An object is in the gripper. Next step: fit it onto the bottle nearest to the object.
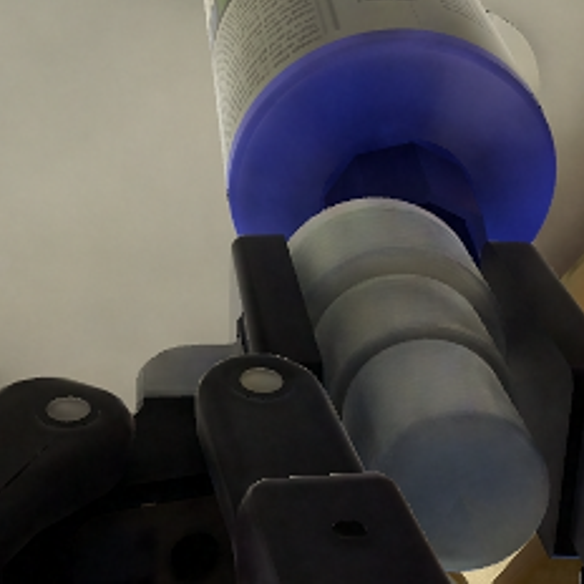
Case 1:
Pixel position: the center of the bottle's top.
(414, 260)
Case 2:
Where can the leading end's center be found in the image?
(371, 296)
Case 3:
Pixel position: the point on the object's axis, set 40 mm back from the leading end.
(439, 453)
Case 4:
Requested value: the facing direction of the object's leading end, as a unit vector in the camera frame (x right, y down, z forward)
[0.00, -0.21, 0.98]
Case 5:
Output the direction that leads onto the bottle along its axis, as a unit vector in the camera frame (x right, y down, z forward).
[0.00, -0.45, 0.89]
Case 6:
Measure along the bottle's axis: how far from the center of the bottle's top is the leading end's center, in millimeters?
12 mm
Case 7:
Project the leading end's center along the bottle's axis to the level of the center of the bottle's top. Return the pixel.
(357, 242)
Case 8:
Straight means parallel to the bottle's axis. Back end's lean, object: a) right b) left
a
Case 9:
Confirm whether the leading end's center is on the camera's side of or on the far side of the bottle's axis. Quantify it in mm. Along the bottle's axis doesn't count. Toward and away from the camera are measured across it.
camera's side, 5 mm
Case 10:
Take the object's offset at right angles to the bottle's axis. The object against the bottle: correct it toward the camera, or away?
away
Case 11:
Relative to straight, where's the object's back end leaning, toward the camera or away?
It's leaning toward the camera.
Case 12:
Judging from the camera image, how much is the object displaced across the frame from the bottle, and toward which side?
7 mm toward the left
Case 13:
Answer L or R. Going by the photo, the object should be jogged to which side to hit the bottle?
R
